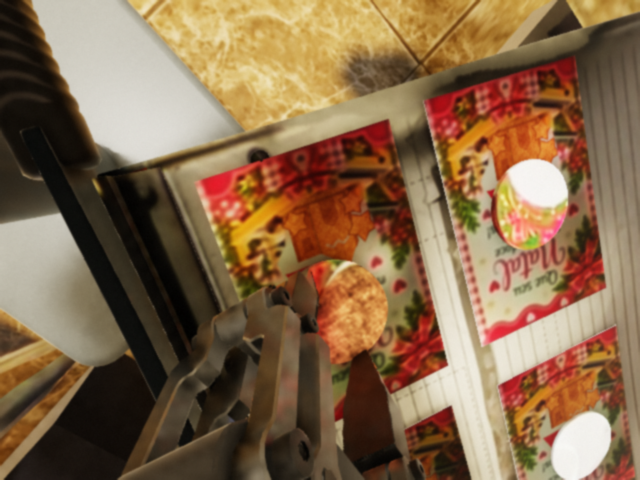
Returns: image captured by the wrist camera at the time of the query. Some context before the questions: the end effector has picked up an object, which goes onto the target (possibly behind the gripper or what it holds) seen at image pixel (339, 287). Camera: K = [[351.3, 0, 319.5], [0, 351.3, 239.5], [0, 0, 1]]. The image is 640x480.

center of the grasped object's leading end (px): (333, 311)
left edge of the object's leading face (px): (279, 313)
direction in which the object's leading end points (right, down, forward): [-0.13, -0.20, 0.97]
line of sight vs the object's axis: 25°
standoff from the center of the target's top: 11.4 mm
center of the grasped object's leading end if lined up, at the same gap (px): (346, 293)
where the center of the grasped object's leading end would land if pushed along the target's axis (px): (327, 303)

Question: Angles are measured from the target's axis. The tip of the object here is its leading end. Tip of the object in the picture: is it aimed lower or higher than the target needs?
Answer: higher

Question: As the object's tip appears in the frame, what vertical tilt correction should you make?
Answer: Tip tilted down

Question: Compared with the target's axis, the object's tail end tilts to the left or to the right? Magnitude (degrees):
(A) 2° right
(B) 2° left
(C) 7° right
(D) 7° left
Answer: D

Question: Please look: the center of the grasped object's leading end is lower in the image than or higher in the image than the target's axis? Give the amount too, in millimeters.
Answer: lower, 8.5 mm

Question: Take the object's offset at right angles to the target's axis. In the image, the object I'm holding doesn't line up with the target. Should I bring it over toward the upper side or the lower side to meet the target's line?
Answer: upper
